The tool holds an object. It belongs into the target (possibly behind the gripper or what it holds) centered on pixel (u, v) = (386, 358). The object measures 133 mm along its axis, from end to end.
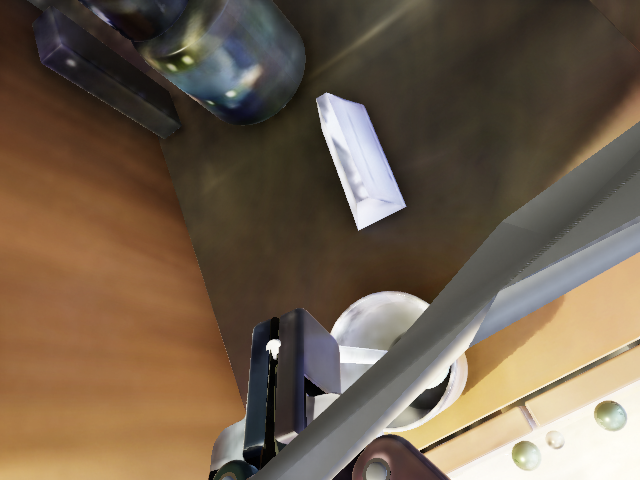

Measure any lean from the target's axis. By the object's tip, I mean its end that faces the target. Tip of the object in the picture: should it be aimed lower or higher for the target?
lower

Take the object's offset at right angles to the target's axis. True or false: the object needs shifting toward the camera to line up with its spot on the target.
False

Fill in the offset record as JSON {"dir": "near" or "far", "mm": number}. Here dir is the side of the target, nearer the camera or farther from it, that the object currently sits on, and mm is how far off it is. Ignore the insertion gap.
{"dir": "near", "mm": 18.7}
